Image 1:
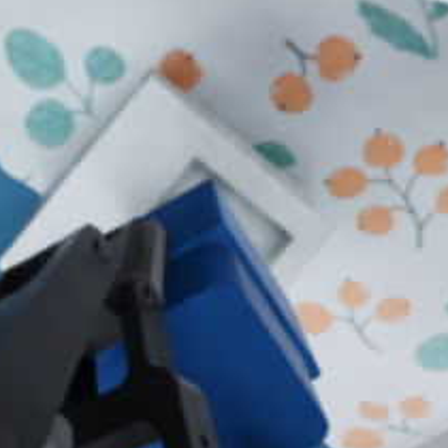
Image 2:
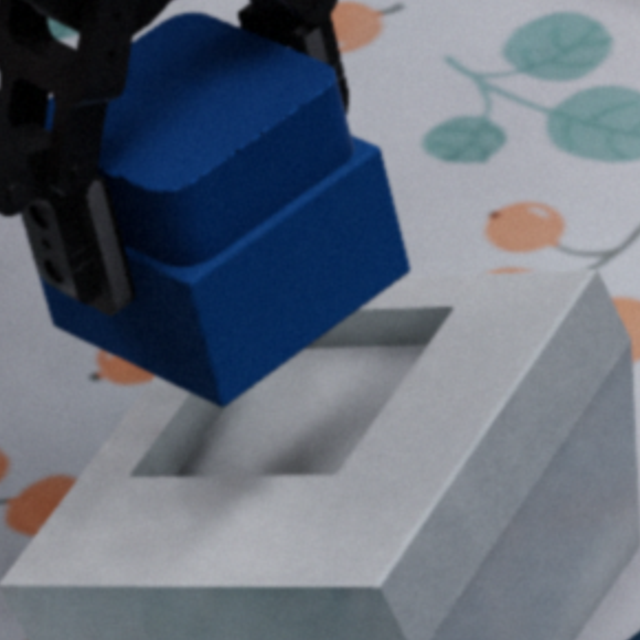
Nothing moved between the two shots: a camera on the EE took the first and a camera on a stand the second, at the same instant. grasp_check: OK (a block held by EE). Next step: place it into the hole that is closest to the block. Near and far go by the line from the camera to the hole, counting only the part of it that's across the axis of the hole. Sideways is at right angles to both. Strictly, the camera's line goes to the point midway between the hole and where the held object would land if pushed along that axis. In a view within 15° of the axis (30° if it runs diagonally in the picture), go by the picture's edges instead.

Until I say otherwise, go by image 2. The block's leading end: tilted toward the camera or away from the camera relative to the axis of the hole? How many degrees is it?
away, 6°

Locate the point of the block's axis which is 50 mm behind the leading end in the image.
[185, 130]

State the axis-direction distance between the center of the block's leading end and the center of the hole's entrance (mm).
38.9 mm

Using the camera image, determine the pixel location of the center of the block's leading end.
[231, 300]

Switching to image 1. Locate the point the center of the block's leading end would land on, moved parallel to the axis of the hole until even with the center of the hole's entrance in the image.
[170, 246]

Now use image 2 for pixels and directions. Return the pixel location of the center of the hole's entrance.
[291, 391]

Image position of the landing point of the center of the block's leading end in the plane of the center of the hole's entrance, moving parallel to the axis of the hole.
[296, 425]

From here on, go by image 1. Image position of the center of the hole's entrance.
[203, 248]

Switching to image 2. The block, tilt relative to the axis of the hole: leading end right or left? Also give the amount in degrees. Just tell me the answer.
left, 10°

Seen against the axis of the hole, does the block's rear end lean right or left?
right

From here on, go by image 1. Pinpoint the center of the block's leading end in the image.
[181, 280]

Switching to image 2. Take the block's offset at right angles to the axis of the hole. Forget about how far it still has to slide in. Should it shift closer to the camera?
No

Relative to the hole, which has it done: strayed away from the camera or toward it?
toward

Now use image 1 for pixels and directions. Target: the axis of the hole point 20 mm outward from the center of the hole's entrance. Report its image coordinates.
[211, 264]

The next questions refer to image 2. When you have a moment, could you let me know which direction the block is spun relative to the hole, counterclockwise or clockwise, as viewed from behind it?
Clockwise

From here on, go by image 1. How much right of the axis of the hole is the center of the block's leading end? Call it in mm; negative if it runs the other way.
-14.0
